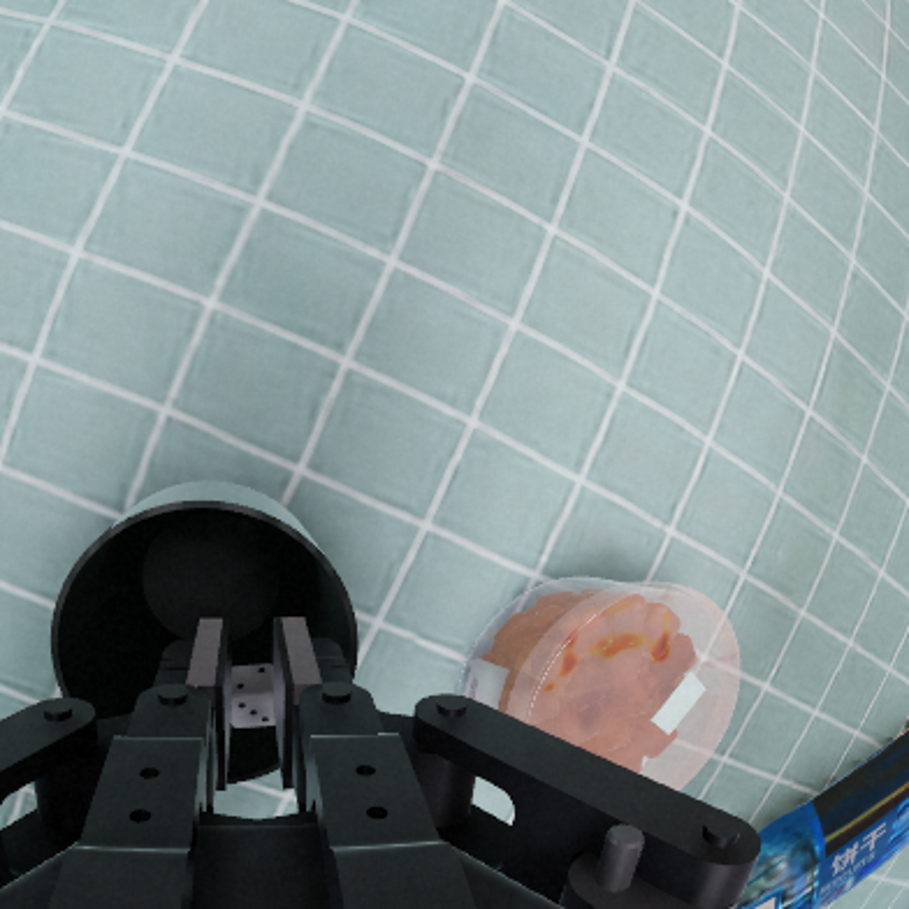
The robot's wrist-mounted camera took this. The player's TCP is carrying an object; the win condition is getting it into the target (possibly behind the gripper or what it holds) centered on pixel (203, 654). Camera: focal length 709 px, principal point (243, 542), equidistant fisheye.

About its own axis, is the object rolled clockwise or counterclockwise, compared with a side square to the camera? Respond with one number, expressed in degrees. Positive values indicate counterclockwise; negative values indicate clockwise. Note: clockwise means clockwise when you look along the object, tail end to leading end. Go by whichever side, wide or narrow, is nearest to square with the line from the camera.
+3
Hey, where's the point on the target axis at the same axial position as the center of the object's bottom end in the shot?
(202, 661)
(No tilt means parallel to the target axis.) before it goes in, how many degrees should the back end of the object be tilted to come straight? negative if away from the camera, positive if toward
+17°
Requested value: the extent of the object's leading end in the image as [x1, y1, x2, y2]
[226, 660, 277, 698]
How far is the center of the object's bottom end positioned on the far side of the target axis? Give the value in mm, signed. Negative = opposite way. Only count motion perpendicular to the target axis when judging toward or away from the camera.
+5
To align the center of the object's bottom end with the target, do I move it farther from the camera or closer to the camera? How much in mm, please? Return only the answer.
closer, 5 mm
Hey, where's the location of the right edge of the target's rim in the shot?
(351, 655)
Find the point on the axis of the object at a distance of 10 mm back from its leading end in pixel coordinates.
(253, 708)
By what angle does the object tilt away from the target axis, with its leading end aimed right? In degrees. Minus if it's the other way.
0
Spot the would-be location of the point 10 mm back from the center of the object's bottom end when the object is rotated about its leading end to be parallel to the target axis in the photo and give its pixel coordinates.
(253, 698)
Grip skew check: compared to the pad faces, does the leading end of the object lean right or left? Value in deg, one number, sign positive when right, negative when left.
-1
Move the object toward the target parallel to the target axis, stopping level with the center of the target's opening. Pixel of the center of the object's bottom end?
(252, 672)
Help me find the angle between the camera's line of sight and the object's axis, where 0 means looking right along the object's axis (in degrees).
42°
